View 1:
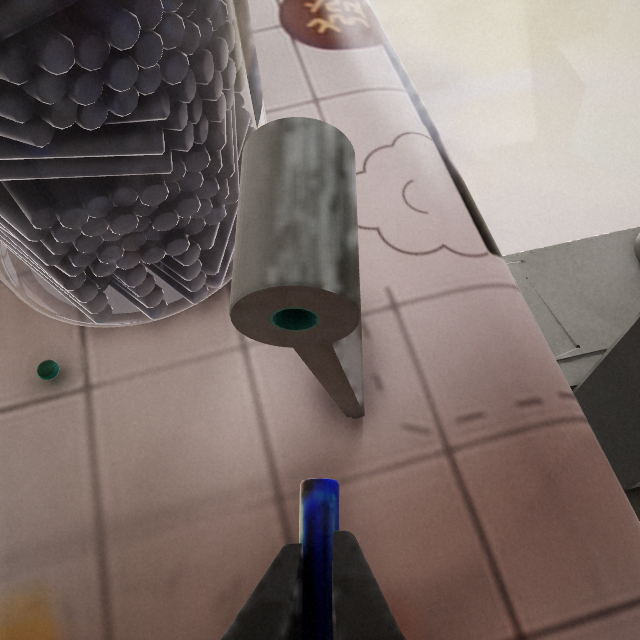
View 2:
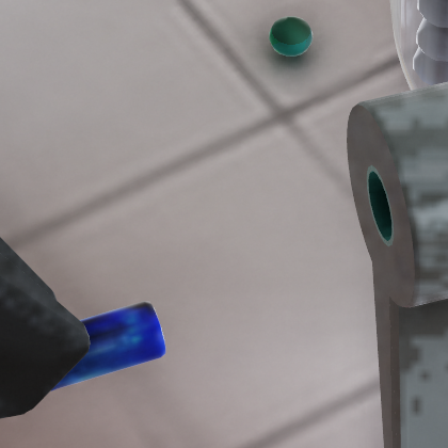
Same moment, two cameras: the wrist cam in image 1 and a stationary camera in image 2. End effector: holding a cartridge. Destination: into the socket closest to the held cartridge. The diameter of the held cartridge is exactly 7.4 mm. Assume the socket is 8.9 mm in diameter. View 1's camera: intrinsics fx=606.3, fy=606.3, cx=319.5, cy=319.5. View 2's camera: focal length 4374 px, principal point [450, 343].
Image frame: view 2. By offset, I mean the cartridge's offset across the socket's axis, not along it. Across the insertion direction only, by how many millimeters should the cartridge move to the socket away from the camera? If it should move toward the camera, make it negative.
-3.1 mm
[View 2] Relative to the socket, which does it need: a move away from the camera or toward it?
toward
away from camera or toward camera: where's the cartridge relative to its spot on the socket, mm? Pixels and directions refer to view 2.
away from camera, 3.1 mm
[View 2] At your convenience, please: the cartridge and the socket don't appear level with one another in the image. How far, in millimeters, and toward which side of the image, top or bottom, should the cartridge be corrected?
Toward the top, 8.3 mm
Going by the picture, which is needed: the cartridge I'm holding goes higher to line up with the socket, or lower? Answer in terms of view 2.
higher
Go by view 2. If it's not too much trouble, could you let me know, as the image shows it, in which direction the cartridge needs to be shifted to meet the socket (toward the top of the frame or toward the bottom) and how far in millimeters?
Toward the top of the frame, 8.3 mm
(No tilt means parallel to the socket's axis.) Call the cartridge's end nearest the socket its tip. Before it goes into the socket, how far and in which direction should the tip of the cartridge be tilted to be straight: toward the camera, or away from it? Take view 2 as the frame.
5.1° away from the camera
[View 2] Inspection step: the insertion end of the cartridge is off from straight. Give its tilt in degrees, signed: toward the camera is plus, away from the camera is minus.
5.1°
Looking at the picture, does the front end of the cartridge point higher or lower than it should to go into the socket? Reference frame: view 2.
higher
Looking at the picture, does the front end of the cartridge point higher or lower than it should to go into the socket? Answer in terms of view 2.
higher
